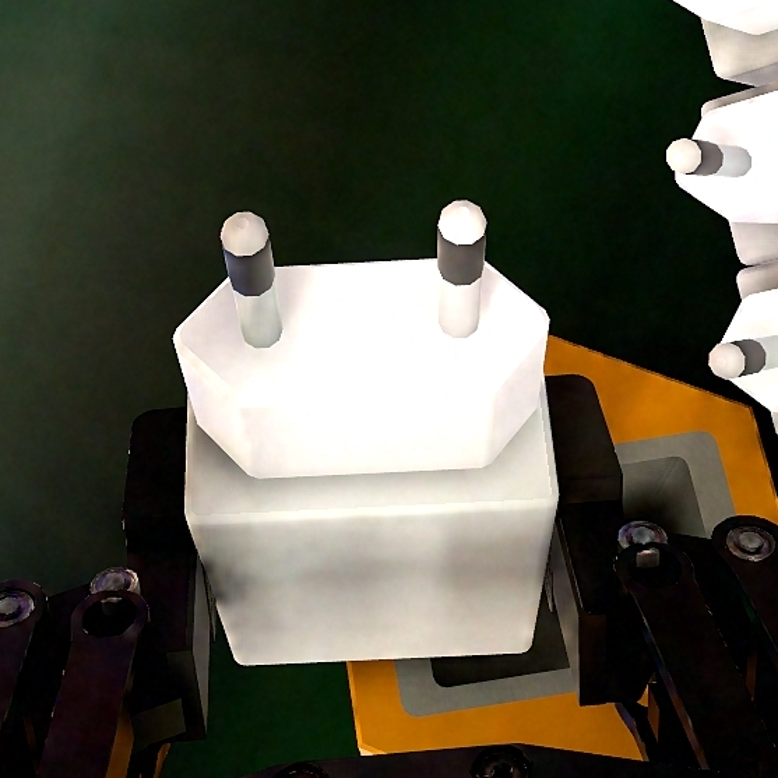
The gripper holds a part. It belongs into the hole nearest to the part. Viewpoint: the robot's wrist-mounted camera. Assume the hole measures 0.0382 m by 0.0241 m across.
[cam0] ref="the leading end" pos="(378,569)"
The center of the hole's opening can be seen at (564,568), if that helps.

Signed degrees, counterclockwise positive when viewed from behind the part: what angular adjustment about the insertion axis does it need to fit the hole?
+6
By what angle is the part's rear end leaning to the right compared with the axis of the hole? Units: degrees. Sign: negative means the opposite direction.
0
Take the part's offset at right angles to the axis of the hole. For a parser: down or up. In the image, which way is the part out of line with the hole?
down
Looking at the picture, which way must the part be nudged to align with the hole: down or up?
Up
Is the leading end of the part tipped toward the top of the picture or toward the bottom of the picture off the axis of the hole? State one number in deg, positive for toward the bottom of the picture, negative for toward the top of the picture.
8
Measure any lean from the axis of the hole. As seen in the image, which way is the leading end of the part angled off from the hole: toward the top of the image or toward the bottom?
bottom
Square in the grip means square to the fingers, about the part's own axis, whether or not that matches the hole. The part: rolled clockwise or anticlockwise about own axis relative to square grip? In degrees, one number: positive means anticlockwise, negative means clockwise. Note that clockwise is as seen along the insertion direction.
-3
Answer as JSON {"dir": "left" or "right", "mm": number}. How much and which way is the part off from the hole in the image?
{"dir": "left", "mm": 24.0}
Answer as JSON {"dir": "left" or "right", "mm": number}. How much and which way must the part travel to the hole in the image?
{"dir": "right", "mm": 24.0}
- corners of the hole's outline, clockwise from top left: (403,498), (685,454), (733,641), (435,689)
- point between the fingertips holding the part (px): (369,475)
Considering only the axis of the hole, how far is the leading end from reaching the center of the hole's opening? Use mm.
Unclear from nearly end-on: probably 0 to 21 mm. A side view would help.
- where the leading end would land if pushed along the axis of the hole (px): (379,576)
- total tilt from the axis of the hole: 8°
